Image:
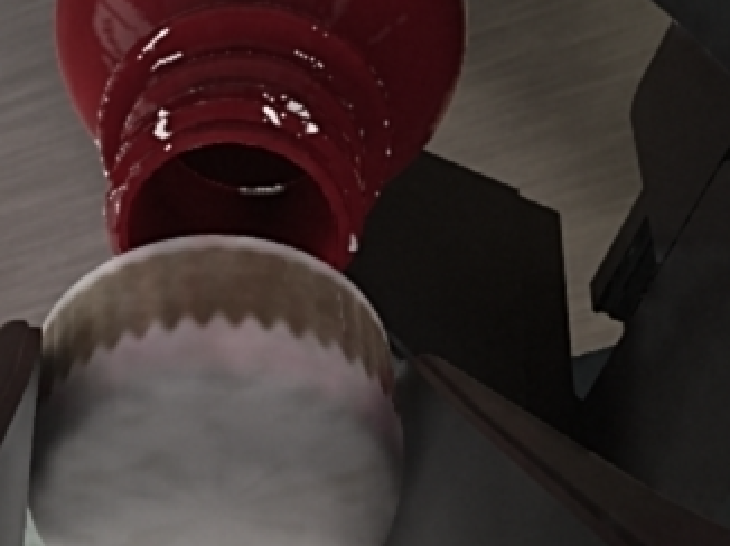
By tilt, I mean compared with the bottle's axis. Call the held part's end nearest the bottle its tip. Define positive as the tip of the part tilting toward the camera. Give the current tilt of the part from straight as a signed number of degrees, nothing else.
4
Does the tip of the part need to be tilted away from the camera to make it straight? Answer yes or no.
yes
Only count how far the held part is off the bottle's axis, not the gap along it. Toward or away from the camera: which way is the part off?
Toward the camera
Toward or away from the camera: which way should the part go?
Away from the camera
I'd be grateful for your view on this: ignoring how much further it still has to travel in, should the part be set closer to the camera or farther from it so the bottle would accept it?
farther
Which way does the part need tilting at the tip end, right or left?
Right
